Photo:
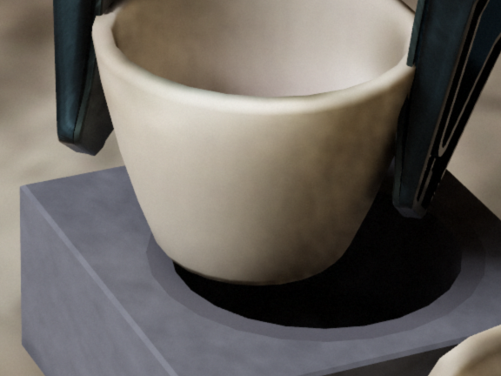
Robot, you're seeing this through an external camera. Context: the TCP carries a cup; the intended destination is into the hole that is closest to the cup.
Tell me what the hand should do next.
Move the cup 11.0 mm right and 1.8 mm towards the camera. Then guide it straight in.
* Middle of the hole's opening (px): [316, 252]
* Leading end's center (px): [252, 238]
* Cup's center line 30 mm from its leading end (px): [259, 80]
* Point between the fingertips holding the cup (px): [247, 166]
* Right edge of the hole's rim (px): [462, 256]
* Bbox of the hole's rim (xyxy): [170, 182, 461, 328]
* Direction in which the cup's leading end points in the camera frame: [-0.06, 0.89, 0.45]
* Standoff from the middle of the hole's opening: 1.2 mm
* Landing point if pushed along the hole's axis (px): [252, 245]
